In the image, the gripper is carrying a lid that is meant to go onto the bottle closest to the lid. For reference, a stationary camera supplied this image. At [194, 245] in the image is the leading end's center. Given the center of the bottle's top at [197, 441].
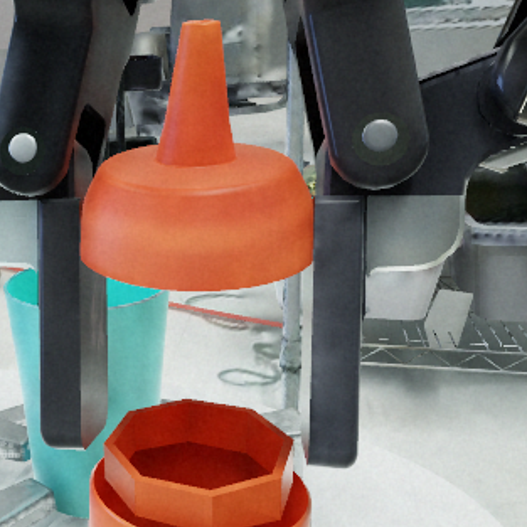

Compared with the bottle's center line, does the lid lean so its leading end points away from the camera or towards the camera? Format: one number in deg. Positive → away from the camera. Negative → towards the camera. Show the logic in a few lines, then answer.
If it were straight, the lid would be seen about 74° from end-on
It's seen about 68° from end-on
Its back end leans 74 - 68 = 6° towards the camera, so its leading end points away from the camera
Answer: 6
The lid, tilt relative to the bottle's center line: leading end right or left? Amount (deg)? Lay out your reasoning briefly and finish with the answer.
Leading end at [194, 245]
30 mm back along its center line: [191, 40]
If it were straight, that would be at [193, 38]
The difference has a component of 2.2 px left
At about 7.42 px/mm, that's 2.2 / 7.42 = 0.3 mm
Its back end leans asin(0.3 / 30) = 1° that way, so its leading end points right
Answer: Right, 1 degree
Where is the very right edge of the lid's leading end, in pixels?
[317, 244]
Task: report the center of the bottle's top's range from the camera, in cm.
12.5 cm
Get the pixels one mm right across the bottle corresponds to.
6.5
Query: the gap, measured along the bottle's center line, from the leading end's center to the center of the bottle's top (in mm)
31.1 mm
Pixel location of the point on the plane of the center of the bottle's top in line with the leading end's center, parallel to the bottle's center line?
[194, 430]
